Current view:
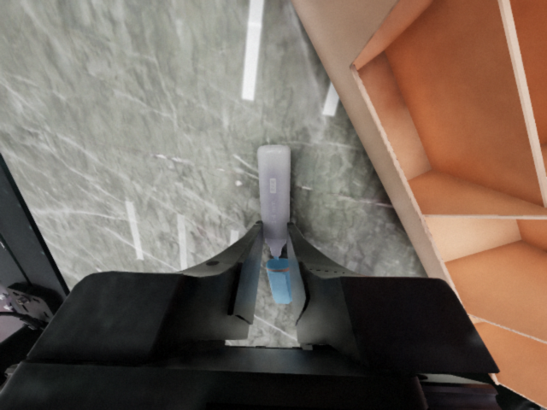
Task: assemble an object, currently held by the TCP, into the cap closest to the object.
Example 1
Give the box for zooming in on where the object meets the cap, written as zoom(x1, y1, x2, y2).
zoom(250, 210, 350, 310)
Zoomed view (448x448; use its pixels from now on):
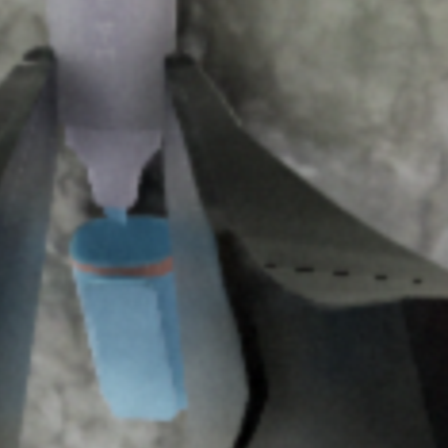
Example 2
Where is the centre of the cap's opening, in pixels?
(123, 240)
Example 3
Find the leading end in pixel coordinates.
(119, 221)
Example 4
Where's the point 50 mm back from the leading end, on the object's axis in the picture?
(116, 7)
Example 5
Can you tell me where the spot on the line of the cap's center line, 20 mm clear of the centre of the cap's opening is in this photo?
(108, 162)
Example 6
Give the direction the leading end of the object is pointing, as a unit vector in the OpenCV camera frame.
[0.02, 0.91, 0.41]
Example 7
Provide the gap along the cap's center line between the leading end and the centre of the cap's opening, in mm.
5.1 mm
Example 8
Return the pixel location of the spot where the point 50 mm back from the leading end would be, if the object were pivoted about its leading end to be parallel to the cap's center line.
(78, 6)
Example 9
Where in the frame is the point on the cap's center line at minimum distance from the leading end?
(119, 220)
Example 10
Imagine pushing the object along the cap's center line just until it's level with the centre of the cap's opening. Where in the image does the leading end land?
(123, 240)
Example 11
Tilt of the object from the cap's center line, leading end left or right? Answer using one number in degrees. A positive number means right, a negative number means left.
-8
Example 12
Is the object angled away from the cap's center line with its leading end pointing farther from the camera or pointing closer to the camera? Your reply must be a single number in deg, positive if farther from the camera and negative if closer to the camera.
3
